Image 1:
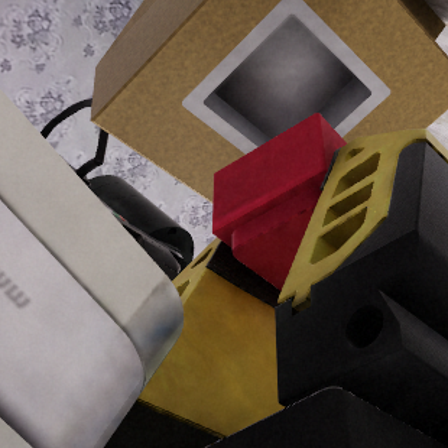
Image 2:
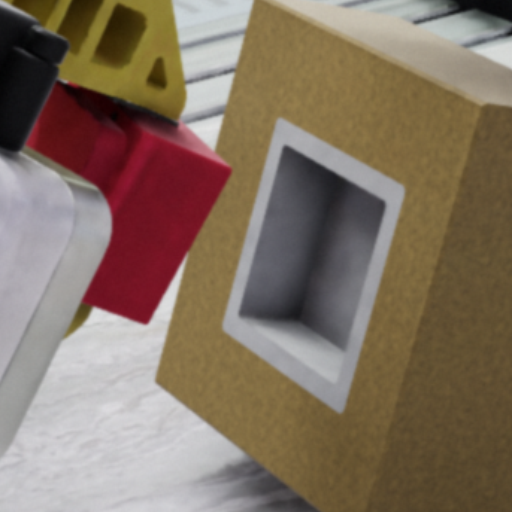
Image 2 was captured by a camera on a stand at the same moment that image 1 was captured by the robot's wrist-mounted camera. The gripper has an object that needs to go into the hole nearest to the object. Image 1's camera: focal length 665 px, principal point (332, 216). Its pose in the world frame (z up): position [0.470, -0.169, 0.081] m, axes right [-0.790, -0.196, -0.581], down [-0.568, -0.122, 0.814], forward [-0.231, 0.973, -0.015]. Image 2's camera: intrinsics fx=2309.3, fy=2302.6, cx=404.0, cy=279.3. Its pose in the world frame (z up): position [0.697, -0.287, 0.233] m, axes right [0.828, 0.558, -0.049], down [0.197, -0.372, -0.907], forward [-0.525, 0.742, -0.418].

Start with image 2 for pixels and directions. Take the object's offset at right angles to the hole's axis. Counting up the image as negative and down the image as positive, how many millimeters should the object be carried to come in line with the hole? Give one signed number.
+6.2 mm
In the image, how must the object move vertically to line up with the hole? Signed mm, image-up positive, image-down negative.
-6.2 mm
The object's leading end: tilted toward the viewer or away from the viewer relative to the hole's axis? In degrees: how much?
1 deg away
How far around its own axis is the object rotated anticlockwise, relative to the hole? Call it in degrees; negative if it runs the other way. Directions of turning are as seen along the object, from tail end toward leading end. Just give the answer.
-6
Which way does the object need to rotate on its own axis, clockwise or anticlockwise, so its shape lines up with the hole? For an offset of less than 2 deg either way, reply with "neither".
anticlockwise
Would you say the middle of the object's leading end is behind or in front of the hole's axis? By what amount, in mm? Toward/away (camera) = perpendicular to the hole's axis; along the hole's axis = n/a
0.2 mm in front
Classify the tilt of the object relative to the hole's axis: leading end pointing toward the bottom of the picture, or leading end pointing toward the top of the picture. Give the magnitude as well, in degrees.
13 deg down
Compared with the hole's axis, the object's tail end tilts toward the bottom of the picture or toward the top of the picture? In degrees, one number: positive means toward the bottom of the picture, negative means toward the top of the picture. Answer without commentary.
-13
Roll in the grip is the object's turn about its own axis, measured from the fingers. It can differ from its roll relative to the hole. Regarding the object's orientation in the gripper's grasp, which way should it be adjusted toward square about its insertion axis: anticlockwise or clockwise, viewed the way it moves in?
Anticlockwise
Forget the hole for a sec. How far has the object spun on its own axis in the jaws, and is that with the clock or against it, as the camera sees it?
6 degrees with the clock
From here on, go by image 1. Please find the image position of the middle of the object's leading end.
(302, 180)
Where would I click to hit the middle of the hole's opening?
(289, 97)
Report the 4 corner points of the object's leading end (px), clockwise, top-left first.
(212, 174), (317, 111), (387, 186), (289, 237)
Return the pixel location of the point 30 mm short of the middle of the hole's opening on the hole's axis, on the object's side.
(311, 151)
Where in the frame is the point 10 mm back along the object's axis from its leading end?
(304, 209)
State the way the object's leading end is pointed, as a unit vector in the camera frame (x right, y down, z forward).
[-0.10, -0.75, 0.66]
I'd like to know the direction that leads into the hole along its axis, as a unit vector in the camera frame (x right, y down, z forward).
[-0.23, -0.59, 0.77]
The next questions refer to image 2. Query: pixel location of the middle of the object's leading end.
(154, 212)
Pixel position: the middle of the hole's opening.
(309, 261)
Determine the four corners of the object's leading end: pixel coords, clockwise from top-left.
(162, 102), (234, 169), (147, 327), (81, 252)
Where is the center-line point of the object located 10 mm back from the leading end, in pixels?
(108, 194)
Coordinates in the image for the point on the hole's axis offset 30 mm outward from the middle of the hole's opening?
(173, 248)
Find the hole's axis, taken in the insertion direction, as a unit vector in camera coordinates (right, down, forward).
[0.78, 0.07, 0.62]
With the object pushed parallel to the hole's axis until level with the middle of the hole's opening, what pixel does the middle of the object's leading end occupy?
(313, 229)
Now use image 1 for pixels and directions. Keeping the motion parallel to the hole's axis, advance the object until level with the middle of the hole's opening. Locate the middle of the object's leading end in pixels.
(278, 114)
